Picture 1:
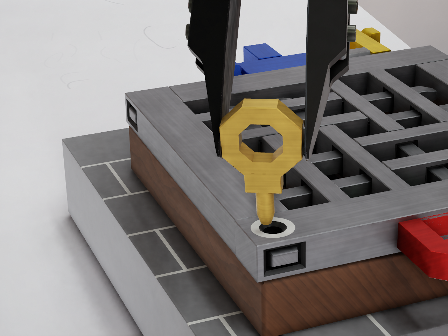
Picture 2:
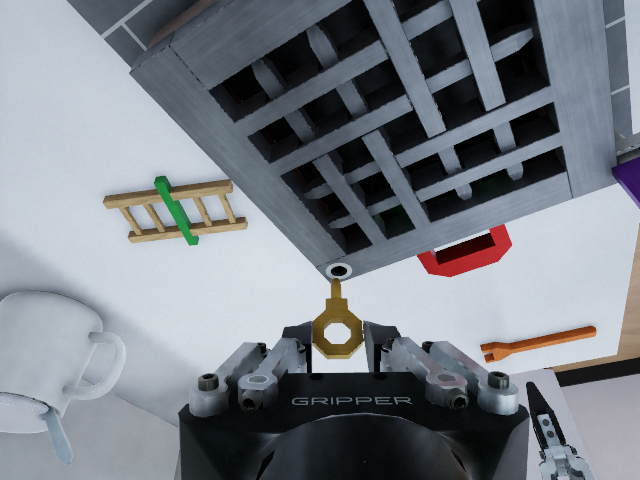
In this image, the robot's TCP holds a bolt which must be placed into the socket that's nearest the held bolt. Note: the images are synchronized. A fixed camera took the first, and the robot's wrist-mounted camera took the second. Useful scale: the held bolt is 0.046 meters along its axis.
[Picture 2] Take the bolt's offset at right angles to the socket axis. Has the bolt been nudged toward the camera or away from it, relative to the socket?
Away from it
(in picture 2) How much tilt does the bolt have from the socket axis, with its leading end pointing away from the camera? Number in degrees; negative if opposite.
-8
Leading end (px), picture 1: [266, 222]
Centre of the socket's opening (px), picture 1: [272, 227]
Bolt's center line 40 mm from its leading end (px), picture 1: [261, 118]
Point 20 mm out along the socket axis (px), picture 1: [272, 173]
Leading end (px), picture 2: [335, 279]
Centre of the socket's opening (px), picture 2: [338, 271]
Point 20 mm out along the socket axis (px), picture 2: [340, 300]
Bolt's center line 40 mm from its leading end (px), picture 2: [337, 347]
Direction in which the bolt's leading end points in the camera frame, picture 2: [-0.01, -0.82, 0.57]
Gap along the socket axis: 3.3 mm
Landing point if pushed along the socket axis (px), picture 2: [335, 274]
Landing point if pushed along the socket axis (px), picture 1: [266, 231]
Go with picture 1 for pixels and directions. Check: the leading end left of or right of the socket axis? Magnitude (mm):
Left, 2.2 mm
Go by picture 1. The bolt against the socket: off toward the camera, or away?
toward the camera
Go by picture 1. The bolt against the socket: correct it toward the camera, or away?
away
